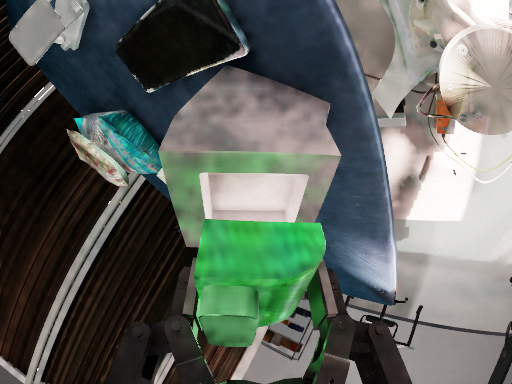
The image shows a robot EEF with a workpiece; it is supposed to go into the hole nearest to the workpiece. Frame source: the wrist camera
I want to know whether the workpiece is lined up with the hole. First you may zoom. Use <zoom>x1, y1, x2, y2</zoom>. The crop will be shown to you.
<zoom>90, 40, 400, 350</zoom>
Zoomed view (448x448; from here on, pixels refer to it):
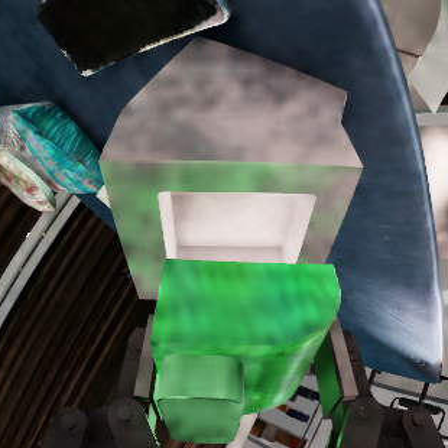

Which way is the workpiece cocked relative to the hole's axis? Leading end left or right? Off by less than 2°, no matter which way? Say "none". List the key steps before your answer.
Leading end at (243, 314)
30 mm back along its center line: (245, 378)
If it were straight, that would be at (247, 381)
The difference has a component of 1.7 px left
At about 2.65 px/mm, that's 1.7 / 2.65 = 0.6 mm
Its rear end leans asin(0.6 / 30) = 1° that way, so its leading end points right
=> none

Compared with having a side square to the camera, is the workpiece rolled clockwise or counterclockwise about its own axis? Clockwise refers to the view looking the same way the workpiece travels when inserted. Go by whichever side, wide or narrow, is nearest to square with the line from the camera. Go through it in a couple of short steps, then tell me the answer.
Across its leading end, its midline runs from (170, 310) to (313, 315)
Square to the camera, that would run from (171, 314) to (315, 310)
So it's rolled about 6° clockwise
=> Clockwise

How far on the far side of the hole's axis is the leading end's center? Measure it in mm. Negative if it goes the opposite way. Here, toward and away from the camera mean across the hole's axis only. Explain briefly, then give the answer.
Leading end at (243, 314), hole at (234, 248)
Gap along the axis ≈ 33.0 mm
Pushed straight in, it lands at (240, 253)
Its miss has a component of 5.2 px to the far side
Scale that way ≈ 1.29 px/mm
Offset = 5.2 / 1.29 = 4.0 mm
=> 4.0

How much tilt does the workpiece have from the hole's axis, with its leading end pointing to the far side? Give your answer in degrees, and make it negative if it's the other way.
8

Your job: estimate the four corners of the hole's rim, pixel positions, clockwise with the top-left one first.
(157, 191), (317, 194), (287, 287), (172, 286)

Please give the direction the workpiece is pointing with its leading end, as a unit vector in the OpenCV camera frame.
[-0.02, -0.63, 0.77]

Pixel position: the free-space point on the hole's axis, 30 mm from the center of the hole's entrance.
(236, 303)

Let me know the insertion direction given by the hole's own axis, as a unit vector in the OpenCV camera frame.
[-0.04, -0.73, 0.68]
